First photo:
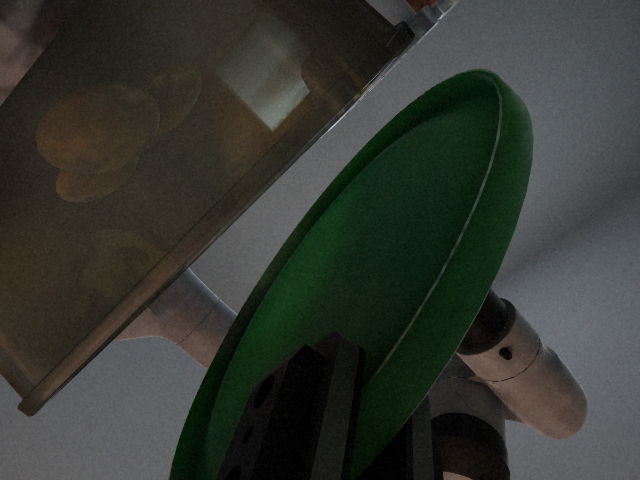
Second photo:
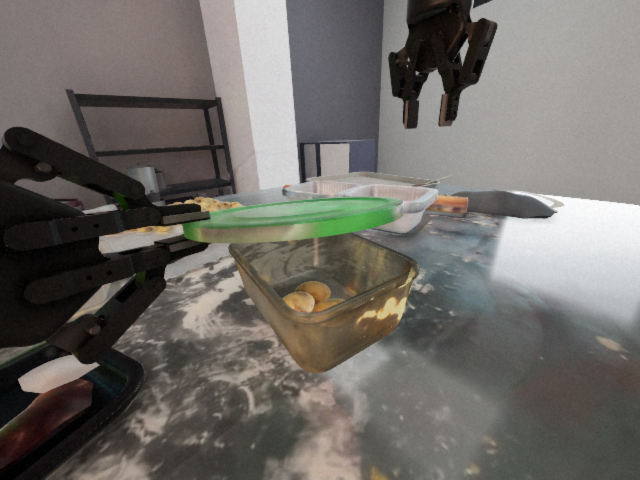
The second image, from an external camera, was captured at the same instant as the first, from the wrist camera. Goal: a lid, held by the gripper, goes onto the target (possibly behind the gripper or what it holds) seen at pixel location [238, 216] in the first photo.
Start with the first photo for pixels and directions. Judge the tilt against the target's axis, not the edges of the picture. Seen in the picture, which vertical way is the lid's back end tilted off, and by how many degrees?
Up, 9°

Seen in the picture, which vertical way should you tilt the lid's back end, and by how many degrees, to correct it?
Down, 9°

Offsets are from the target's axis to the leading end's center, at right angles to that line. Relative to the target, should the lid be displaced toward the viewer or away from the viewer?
Away from the viewer

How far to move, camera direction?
11.8 mm away from the camera.

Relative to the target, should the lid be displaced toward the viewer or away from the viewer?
Away from the viewer

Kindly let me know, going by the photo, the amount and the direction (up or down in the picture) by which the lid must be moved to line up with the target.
Down, 6.7 mm

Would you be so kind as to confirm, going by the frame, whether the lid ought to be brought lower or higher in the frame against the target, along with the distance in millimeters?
Lower, 6.7 mm
